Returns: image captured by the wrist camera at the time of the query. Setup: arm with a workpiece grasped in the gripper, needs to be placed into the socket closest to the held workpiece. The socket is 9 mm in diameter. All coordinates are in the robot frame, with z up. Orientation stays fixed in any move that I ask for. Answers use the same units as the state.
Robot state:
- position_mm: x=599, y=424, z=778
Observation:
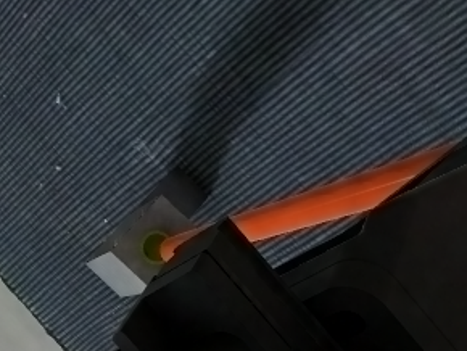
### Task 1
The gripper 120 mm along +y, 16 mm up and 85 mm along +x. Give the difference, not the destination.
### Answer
x=85, y=120, z=16
